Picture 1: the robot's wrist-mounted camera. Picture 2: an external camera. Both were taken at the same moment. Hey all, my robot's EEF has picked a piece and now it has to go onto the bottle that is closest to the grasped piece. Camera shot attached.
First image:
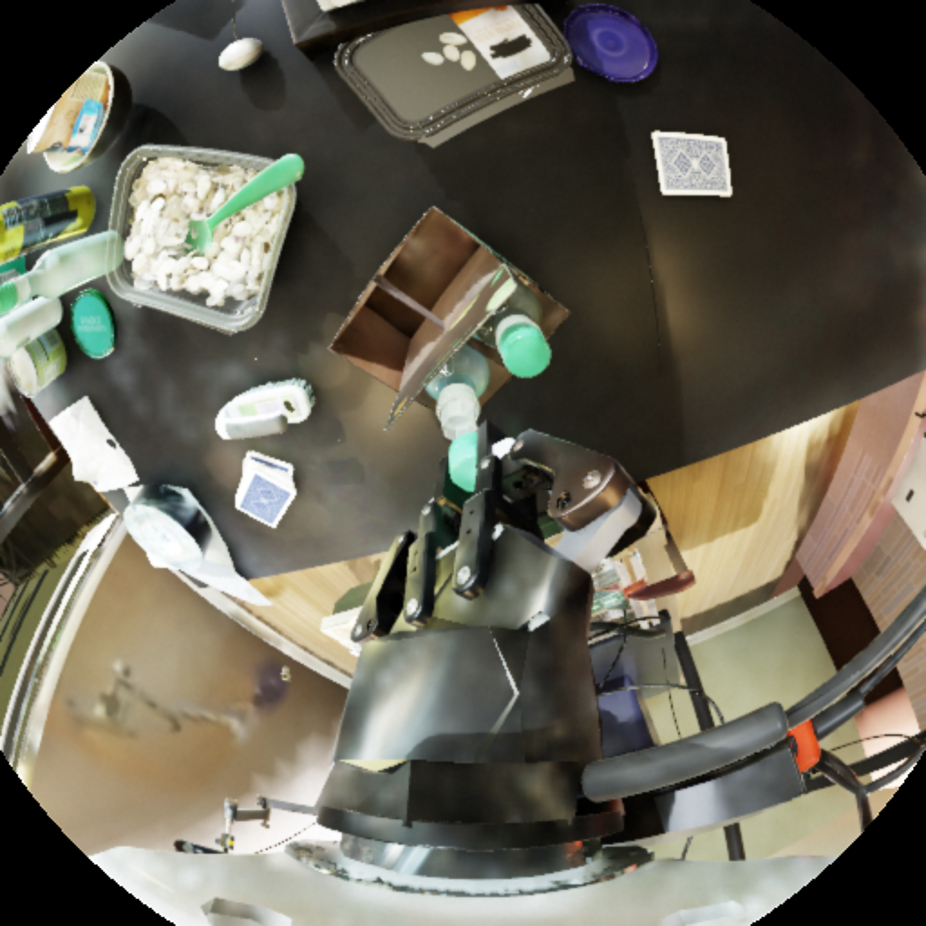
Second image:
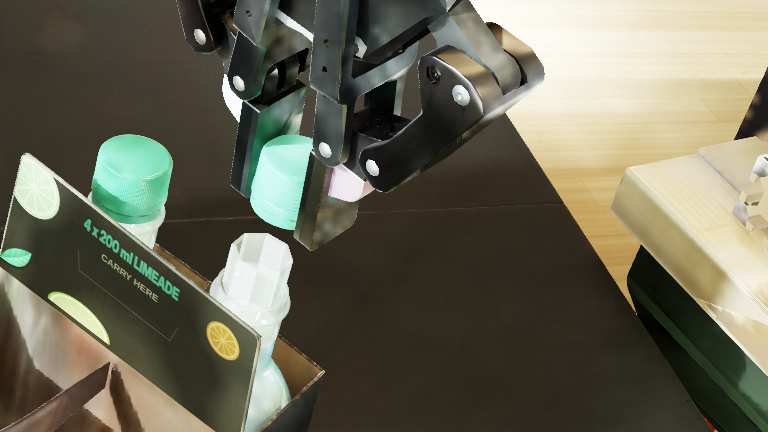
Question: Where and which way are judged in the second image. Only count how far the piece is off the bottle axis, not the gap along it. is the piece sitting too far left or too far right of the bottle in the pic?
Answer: too far right

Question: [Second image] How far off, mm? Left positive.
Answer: -4.1 mm

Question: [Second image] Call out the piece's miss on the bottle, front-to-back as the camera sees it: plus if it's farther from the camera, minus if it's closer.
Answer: +7.0 mm

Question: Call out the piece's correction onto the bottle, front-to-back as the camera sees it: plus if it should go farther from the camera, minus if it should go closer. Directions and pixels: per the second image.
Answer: -7.0 mm

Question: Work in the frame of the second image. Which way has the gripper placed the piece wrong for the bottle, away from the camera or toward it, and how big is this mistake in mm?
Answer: Away from the camera, 7.0 mm.
